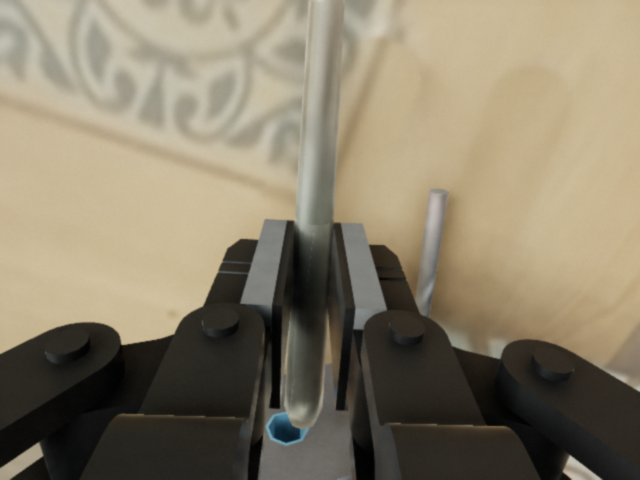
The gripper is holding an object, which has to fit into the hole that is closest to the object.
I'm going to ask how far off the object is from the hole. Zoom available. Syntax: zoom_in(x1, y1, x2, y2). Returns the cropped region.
zoom_in(200, 250, 430, 480)
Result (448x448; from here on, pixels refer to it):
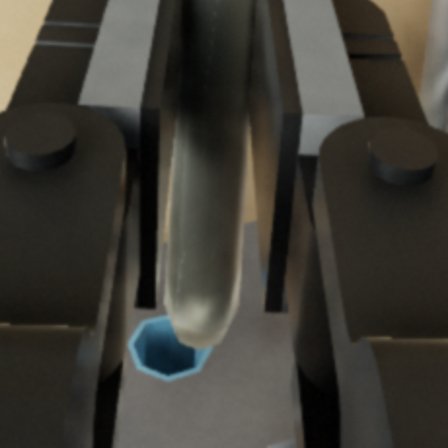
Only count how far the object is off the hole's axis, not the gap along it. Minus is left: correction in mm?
-4.3 mm
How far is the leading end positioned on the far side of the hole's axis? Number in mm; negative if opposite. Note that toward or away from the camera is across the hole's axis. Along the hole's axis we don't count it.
-4.5
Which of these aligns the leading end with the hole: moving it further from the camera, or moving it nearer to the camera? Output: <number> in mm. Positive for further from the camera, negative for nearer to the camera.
4.5
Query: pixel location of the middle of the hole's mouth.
[170, 345]
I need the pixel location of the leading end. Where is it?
[200, 327]
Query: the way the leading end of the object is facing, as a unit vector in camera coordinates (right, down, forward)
[-0.06, 0.91, 0.41]
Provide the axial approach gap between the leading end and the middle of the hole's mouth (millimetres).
8.6
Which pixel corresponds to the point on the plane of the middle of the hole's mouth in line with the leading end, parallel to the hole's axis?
[197, 371]
